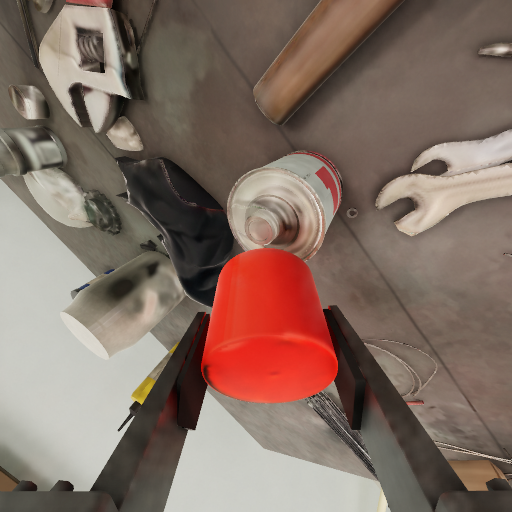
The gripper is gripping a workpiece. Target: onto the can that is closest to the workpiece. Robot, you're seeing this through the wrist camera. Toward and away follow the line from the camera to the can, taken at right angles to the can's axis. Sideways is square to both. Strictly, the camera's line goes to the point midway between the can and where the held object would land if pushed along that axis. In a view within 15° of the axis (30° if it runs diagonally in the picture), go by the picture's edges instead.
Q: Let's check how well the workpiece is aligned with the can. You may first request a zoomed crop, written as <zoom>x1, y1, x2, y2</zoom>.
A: <zoom>100, 170, 390, 460</zoom>
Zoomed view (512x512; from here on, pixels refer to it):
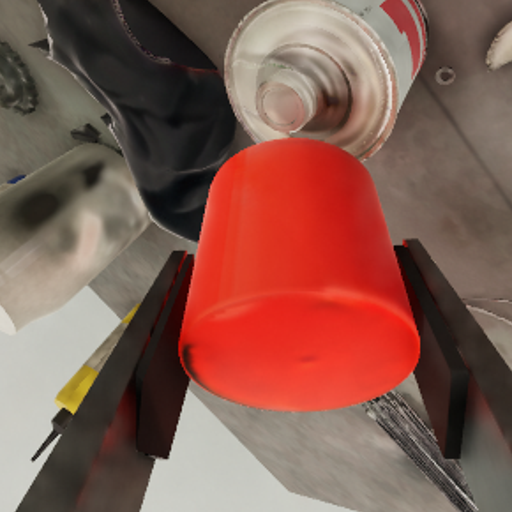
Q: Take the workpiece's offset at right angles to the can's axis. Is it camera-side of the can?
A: No.
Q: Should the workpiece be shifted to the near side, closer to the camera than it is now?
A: Yes
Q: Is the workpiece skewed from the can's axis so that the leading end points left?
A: yes
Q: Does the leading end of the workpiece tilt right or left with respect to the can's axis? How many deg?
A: 23 deg left
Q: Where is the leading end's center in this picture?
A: [292, 207]
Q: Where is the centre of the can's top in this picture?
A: [279, 108]
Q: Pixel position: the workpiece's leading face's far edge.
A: [254, 255]
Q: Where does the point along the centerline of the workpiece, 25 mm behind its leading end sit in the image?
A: [294, 269]
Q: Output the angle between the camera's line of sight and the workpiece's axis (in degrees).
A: 44
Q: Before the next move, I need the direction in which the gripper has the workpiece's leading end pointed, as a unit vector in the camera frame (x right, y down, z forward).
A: [0.01, -0.58, 0.81]
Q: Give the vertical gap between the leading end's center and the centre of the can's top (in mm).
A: 23.4
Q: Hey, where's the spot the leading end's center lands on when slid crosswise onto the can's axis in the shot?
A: [247, 138]
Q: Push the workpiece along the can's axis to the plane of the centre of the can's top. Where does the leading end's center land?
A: [317, 170]
